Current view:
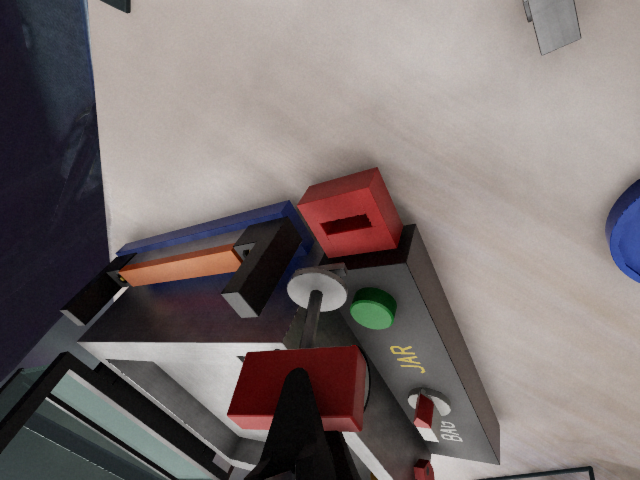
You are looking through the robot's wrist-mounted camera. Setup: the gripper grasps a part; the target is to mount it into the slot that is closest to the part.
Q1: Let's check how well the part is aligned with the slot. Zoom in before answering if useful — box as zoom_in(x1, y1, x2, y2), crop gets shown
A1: zoom_in(200, 130, 460, 390)
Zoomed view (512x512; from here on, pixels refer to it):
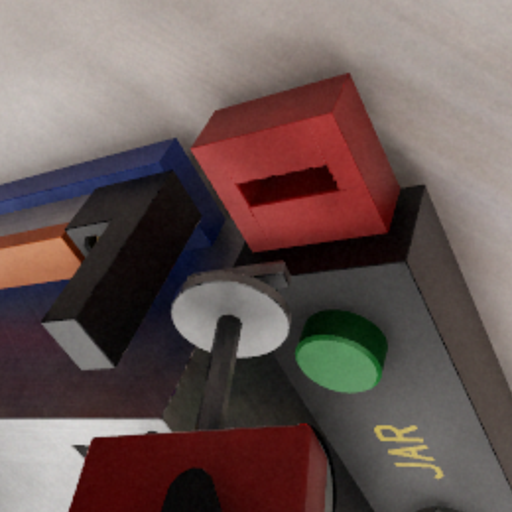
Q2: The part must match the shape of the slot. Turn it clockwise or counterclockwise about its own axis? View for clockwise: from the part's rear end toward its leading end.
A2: Counterclockwise
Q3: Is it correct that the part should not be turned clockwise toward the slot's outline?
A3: Yes
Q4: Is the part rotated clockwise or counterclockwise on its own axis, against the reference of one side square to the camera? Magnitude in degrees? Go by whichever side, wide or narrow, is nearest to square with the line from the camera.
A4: 27.4° counterclockwise
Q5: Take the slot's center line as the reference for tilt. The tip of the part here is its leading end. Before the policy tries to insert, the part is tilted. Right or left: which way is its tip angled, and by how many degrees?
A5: Left, 10.8 degrees
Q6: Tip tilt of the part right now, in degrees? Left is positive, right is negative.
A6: +10.8°
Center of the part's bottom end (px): (239, 270)
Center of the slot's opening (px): (285, 187)
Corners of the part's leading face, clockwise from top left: (189, 271), (285, 257), (291, 270), (197, 283)
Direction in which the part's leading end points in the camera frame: [0.15, -0.68, 0.72]
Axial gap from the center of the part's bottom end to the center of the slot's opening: 32 mm
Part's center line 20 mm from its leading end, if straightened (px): (208, 336)
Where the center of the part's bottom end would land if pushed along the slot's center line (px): (280, 184)
